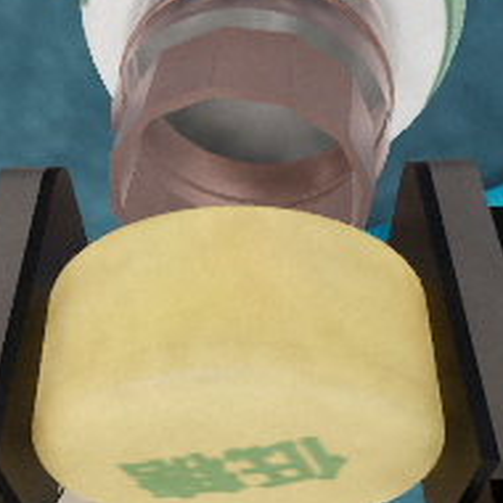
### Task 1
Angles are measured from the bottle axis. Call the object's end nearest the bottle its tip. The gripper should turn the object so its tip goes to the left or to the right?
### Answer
So the tip goes to the right.

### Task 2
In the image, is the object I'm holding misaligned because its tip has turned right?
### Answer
No

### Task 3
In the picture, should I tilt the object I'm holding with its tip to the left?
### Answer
No

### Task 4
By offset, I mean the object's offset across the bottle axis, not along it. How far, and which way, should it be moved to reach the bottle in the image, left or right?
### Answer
2 mm left

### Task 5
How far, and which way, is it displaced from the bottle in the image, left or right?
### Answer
2 mm right

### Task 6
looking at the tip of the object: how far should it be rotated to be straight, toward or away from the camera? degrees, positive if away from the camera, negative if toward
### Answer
+7.3°

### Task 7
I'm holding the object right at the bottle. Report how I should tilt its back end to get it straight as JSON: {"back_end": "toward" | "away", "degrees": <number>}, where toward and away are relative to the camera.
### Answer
{"back_end": "toward", "degrees": 7.3}

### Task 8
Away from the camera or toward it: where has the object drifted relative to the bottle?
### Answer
Toward it
